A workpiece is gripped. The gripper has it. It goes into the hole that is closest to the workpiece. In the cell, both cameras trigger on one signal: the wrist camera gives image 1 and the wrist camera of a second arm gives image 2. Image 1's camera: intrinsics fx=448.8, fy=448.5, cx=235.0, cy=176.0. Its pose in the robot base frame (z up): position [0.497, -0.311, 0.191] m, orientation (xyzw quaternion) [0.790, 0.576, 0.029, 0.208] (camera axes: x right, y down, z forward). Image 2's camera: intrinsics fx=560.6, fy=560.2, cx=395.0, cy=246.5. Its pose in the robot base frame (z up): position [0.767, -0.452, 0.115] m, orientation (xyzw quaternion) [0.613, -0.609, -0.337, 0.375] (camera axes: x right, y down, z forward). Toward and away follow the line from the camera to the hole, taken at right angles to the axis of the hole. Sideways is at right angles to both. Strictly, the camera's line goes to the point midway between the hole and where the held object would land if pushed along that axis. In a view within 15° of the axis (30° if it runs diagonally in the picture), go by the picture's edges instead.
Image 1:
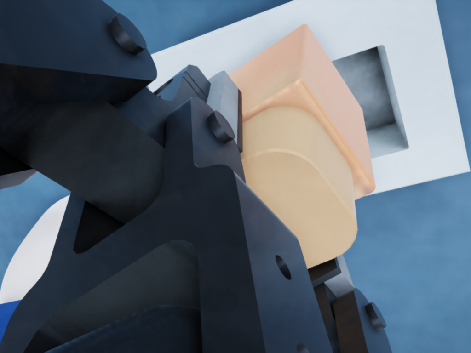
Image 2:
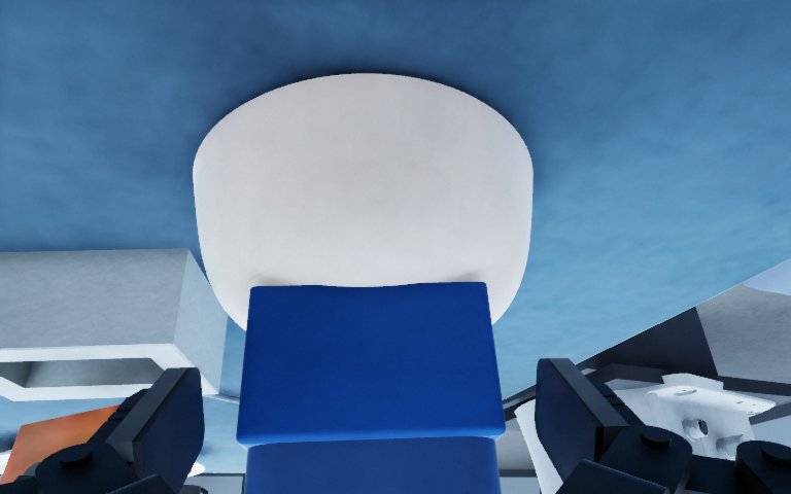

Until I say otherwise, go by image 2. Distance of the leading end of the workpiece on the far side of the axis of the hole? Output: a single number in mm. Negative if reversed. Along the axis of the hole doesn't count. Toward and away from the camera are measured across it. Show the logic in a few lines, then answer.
Image 2: leading end at (112, 426), hole at (83, 373)
Image 1: leading end at (246, 123), hole at (297, 127)
Let g be the gap along the axis, d the offset away from image 2's camera, and s the offset to the right in image 2
s ≈ 14.9 mm
In image 2 it looks 20.0 mm out along the axis: 0.96 g + 0.27 d - 0.01 s = 20.0
In image 1 it looks 2.5 mm out along the axis: 0.27 g - 0.96 d + 0.1 s = 2.5
Solving: g = 19.7 mm, d = 4.5 mm
Final answer: 4.5
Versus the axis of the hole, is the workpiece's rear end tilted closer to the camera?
yes
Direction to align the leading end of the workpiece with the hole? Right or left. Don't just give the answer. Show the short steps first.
Leading end at (112, 426), hole at (83, 373)
Gap along the axis ≈ 19.6 mm
Pushed straight in, it lands at (121, 379)
Its miss has a component of 38.9 px right
Scale that way ≈ 2.61 px/mm
Offset = 38.9 / 2.61 = 14.9 mm
Final answer: left
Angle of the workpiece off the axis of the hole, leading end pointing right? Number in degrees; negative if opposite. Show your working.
Leading end at (112, 426)
10 mm back along its center line: (106, 449)
If it were straight, that would be at (107, 451)
The difference has a component of 1.5 px left
At about 2.71 px/mm, that's 1.5 / 2.71 = 0.6 mm
Its rear end leans asin(0.6 / 10) = 3° that way, so its leading end points right
Final answer: 3
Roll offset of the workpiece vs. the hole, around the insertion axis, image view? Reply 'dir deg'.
ccw 15
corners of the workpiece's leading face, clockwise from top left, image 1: (141, 133), (305, 21), (363, 111), (201, 199)
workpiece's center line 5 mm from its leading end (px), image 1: (243, 130)
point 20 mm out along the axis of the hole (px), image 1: (292, 144)
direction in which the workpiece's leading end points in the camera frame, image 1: [0.15, -0.56, 0.82]
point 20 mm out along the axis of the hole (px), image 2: (71, 422)
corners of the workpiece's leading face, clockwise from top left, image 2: (19, 425), (159, 395), (199, 426), (70, 452)
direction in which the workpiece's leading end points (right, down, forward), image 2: [-0.09, -0.74, 0.66]
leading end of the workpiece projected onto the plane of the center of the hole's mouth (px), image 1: (256, 108)
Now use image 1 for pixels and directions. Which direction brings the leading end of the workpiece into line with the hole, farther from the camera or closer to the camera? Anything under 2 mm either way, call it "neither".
neither
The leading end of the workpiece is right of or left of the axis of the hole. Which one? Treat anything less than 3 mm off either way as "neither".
left
